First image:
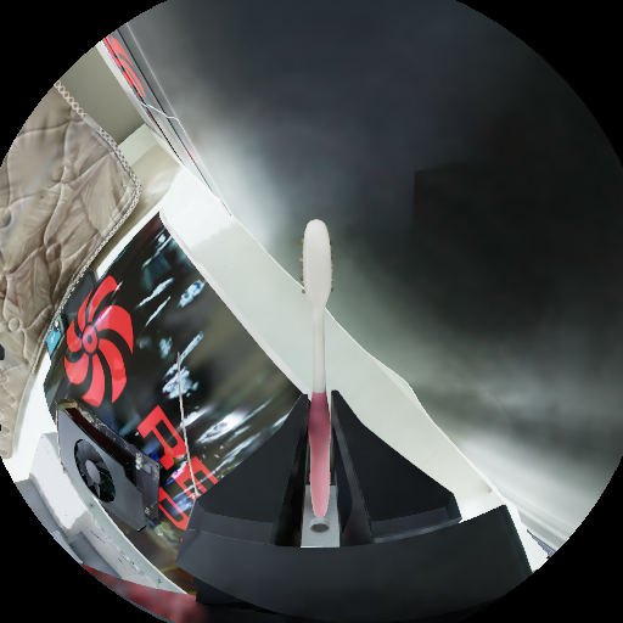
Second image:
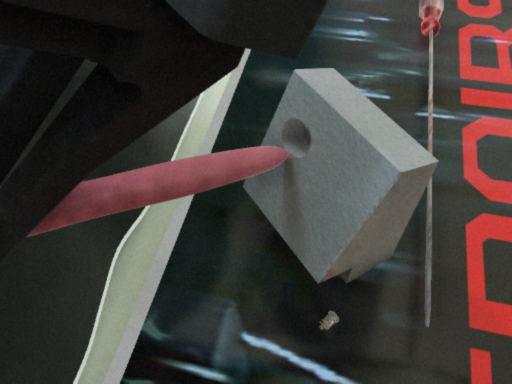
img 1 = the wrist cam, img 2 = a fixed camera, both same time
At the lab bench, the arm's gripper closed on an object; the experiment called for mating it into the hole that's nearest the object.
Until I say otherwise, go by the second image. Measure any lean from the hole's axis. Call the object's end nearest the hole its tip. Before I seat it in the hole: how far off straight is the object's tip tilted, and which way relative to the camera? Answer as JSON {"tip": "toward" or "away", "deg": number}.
{"tip": "toward", "deg": 2}
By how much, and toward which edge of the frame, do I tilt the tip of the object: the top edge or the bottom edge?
2° toward the bottom edge
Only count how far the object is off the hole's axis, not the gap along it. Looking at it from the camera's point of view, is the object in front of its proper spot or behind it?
behind
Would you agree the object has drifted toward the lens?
No
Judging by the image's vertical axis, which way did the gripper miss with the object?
Down
